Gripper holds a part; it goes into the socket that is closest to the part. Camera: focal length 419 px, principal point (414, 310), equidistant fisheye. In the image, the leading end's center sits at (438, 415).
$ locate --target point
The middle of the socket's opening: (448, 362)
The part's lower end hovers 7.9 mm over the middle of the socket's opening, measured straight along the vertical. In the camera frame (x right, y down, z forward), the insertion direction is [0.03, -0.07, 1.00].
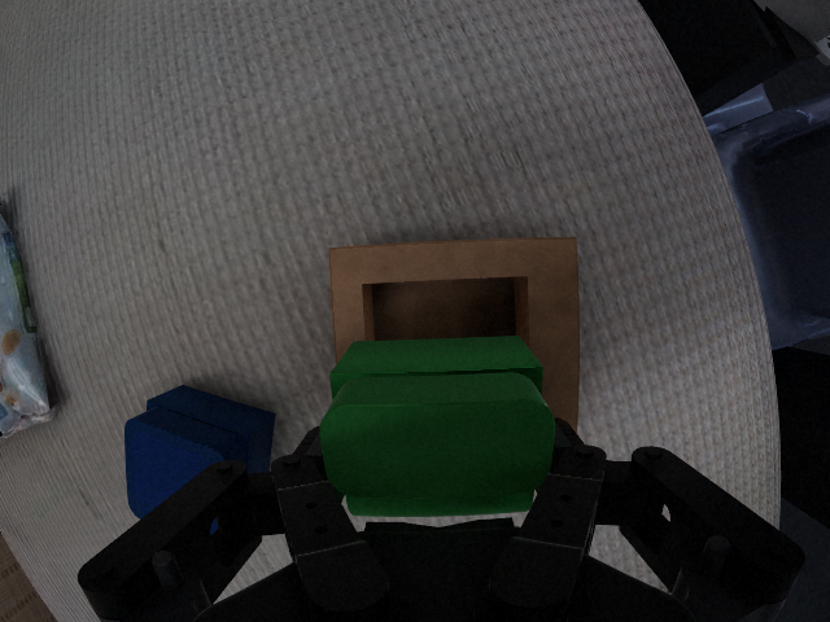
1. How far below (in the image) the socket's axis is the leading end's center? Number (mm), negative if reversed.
+20
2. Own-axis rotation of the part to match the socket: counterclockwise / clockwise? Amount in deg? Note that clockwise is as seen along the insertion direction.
Counterclockwise, 1 degree
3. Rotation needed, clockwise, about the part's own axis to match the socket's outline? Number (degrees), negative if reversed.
-1
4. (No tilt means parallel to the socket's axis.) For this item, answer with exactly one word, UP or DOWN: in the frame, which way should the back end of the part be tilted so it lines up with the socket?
UP
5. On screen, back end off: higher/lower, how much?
Lower, 7°
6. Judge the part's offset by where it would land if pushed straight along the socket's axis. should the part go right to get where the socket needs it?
yes
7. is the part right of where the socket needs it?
no
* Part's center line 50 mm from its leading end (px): (439, 488)
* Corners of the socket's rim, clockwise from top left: (361, 283), (527, 276), (529, 433), (372, 441)
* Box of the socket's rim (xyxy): [361, 276, 529, 441]
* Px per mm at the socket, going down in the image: 2.4
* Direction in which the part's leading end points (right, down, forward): [0.05, -0.19, 0.98]
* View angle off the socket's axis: 11 degrees
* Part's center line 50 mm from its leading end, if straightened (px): (441, 470)
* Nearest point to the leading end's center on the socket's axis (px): (449, 366)
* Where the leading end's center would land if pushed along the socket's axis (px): (438, 409)
